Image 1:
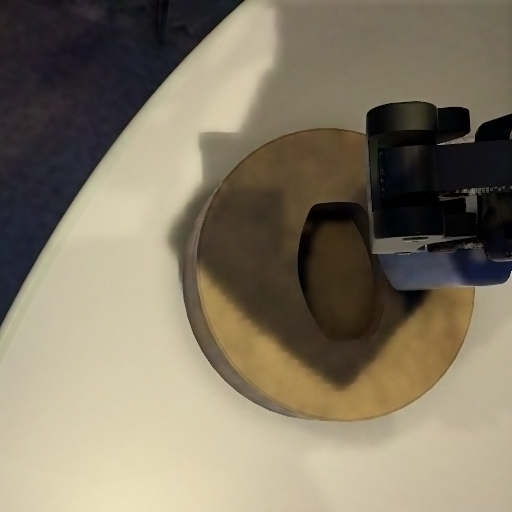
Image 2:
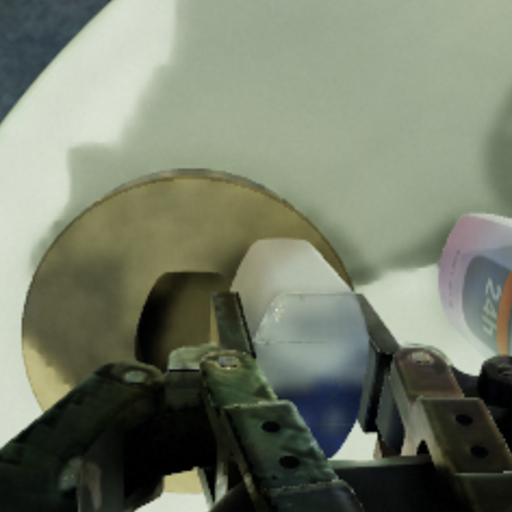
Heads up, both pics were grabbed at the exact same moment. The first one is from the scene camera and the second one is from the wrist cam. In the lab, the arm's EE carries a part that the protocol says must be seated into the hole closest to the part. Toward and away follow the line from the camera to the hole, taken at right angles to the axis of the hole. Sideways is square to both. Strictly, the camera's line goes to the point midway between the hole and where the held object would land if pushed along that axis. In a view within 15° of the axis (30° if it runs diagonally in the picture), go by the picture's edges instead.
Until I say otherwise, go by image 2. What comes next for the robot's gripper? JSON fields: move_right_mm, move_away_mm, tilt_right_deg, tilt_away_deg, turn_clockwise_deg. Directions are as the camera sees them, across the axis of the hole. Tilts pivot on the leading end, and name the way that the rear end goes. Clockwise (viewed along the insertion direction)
{"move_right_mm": -26.7, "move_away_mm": 8.2, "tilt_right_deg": -2, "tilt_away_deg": -7, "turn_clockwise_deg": 0}
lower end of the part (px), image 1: (408, 226)
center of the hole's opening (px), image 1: (343, 269)
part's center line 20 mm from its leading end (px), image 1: (439, 220)
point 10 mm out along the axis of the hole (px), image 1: (354, 264)
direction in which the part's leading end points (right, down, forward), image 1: [-0.33, 0.08, 0.94]
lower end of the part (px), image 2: (276, 313)
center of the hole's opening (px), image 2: (190, 350)
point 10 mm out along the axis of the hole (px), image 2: (190, 362)
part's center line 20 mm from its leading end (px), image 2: (290, 344)
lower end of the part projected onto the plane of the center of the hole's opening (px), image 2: (274, 308)
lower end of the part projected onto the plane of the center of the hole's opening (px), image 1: (402, 229)
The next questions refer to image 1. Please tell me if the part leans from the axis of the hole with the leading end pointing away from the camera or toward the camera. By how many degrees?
1° toward
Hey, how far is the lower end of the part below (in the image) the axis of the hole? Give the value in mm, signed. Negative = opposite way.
-4.1
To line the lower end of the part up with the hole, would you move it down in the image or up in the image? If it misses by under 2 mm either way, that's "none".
down
